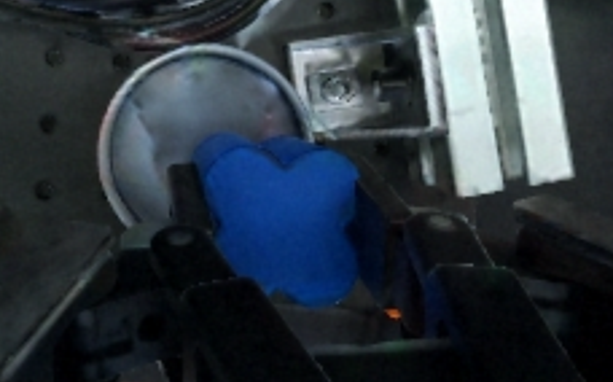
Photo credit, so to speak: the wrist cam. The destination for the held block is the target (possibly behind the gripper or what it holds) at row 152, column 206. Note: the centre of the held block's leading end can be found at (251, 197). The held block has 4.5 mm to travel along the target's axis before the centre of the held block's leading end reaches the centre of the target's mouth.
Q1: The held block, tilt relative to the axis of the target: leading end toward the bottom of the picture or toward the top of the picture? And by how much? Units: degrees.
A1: 1° down
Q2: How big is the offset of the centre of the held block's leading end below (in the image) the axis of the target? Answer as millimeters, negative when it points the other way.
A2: 12.4
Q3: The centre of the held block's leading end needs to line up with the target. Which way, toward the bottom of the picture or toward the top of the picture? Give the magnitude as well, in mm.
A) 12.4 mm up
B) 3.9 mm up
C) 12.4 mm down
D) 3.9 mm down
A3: A
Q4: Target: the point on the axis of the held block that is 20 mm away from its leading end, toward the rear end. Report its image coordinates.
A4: (265, 210)
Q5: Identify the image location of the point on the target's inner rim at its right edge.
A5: (303, 152)
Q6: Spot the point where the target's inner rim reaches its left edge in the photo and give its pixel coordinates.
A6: (109, 153)
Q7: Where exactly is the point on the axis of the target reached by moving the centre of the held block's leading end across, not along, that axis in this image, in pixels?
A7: (208, 154)
